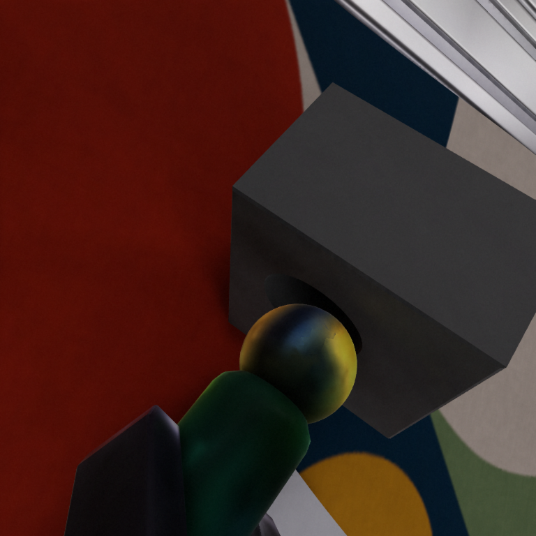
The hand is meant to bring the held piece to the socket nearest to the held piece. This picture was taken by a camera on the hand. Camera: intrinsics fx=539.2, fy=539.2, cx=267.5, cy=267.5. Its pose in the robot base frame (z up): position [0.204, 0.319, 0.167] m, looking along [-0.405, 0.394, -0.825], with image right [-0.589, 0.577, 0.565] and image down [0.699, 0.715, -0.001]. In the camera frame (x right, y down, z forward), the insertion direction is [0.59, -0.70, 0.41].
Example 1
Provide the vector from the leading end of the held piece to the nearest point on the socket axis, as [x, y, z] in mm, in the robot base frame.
[0.0, 6.8, -17.6]
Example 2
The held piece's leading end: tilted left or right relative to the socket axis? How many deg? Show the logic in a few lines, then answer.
Leading end at (330, 319)
50 mm back along its center line: (188, 512)
If it were straight, that would be at (188, 512)
The difference has a component of 0.1 px left
At about 5.29 px/mm, that's 0.1 / 5.29 = 0.0 mm
Its rear end leans asin(0.0 / 50) = 0° that way
=> 0 deg
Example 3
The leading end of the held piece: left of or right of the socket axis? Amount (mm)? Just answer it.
right, 4.1 mm
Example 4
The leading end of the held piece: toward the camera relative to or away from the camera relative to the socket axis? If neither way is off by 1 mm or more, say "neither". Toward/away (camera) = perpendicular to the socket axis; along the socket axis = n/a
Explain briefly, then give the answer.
Leading end at (330, 319), socket at (311, 316)
Gap along the axis ≈ 5.5 mm
Pushed straight in, it lands at (343, 301)
Its miss has a component of 30.6 px toward the camera
Scale that way ≈ 1.66 px/mm
Offset = 30.6 / 1.66 = 18.4 mm
=> toward
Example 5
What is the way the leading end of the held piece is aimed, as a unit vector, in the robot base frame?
[-1.00, -0.01, 0.01]
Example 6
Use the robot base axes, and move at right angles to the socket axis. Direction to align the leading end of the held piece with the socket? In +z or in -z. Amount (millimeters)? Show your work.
Move right ≈ -4.1 mm, along [0.00, 0.83, 0.56]
Move away from the camera ≈ 18.5 mm, along [0.00, 0.56, -0.83]
z: -4.1 × 0.56 + 18.5 × -0.83 = -17.7 mm
=> -z, 17.7 mm
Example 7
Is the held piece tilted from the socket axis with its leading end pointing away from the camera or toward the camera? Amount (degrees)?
toward, 1 deg
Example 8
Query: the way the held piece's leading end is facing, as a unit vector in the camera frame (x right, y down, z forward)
[0.59, -0.70, 0.39]
